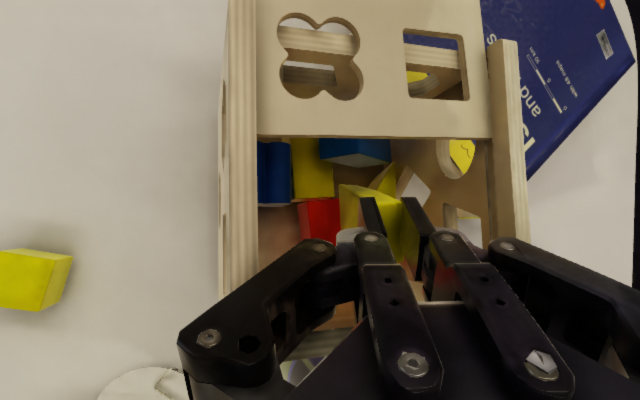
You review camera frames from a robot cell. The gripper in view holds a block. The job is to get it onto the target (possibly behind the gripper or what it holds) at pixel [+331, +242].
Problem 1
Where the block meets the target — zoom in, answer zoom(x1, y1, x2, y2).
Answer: zoom(210, 70, 510, 370)
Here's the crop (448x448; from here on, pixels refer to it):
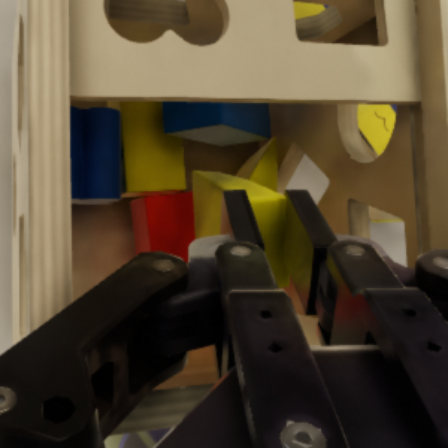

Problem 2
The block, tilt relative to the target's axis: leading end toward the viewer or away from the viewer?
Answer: Away

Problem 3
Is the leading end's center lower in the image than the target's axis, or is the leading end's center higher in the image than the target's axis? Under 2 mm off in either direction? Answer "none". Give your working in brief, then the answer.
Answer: Leading end at (208,203), target at (182,257)
Gap along the axis ≈ 27.3 mm
Pushed straight on, it lands at (186,207)
Its miss has a component of 49.5 px toward the top of the picture
Scale that way ≈ 2.19 px/mm
Offset = 49.5 / 2.19 = 22.6 mm
So: Higher

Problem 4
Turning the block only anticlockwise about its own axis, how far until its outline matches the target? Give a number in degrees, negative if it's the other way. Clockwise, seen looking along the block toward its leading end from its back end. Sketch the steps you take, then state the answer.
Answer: Across its leading end, its midline runs from (207,169) to (210,236)
Matched to the target, that would run from (207,169) to (209,236)
So it's rolled about 1° anticlockwise
So: -1

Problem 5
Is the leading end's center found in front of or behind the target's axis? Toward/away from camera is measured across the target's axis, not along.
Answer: Behind

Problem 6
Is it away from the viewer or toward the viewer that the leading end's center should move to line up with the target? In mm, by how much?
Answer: 3.5 mm toward

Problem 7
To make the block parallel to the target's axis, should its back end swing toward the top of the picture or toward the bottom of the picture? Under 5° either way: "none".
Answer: Up

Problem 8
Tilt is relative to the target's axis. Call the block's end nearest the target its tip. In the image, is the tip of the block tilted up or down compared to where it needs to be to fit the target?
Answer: up
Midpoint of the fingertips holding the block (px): (262,216)
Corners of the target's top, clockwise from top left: (144,196), (203,190), (218,317), (159,328)
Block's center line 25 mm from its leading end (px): (230,217)
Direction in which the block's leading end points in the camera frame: [-0.24, -0.20, 0.95]
